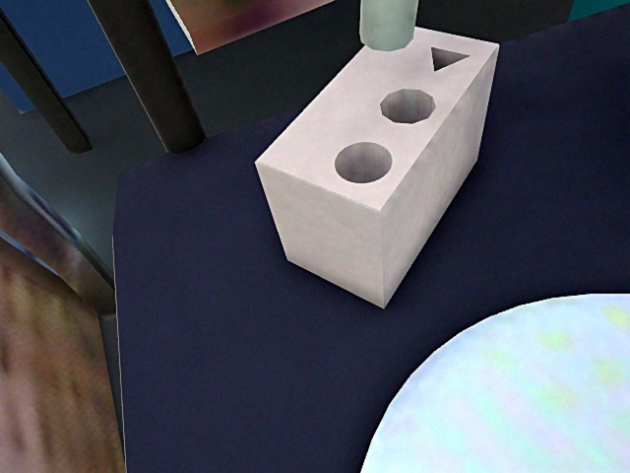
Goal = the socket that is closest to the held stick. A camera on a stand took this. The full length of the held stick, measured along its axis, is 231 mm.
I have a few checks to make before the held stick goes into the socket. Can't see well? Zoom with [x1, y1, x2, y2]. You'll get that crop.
[320, 0, 500, 180]
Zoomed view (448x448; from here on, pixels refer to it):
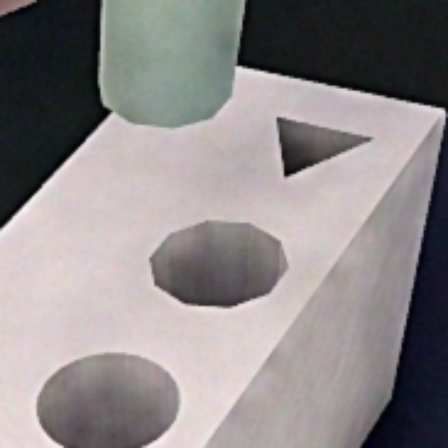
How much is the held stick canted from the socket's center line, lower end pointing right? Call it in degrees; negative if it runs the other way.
-6
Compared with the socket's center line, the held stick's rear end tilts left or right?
right
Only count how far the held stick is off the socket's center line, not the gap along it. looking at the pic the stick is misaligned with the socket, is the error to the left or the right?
to the left
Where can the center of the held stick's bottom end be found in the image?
[164, 88]
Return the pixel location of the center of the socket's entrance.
[217, 262]
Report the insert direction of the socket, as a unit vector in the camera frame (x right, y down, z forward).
[0.14, 0.59, 0.80]
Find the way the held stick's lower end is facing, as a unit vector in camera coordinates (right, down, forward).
[0.04, 0.56, 0.83]
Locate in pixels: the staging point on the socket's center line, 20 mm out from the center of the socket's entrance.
[222, 95]
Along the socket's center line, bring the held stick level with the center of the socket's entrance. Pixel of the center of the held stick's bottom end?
[167, 267]
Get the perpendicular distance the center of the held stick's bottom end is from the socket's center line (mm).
5.6
